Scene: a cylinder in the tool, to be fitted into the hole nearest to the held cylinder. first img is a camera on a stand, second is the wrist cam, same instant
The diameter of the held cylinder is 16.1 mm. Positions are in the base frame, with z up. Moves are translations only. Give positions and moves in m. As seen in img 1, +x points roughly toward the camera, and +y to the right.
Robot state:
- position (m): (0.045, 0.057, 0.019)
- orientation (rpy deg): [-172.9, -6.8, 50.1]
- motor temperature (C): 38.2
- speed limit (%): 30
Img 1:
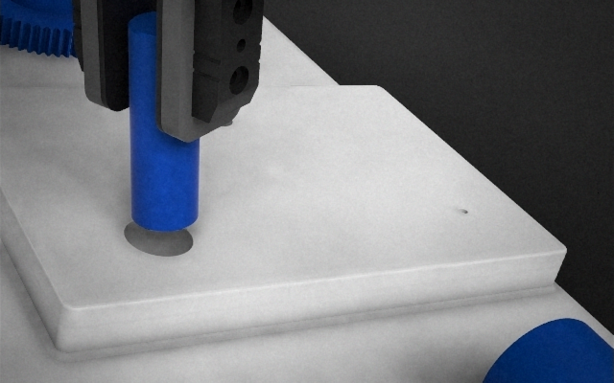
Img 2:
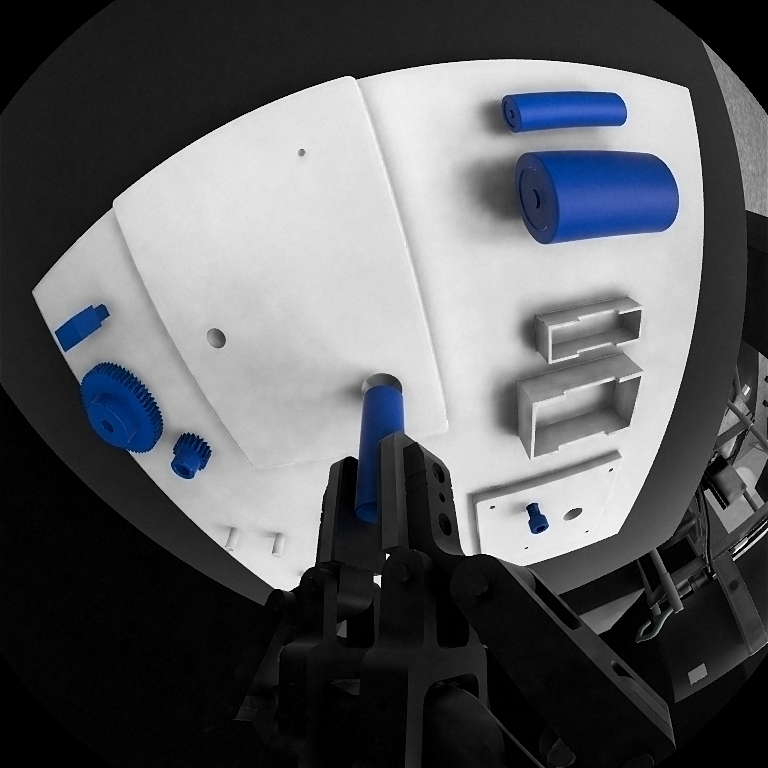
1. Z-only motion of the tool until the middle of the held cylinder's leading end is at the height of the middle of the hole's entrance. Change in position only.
(0.000, 0.000, -0.006)
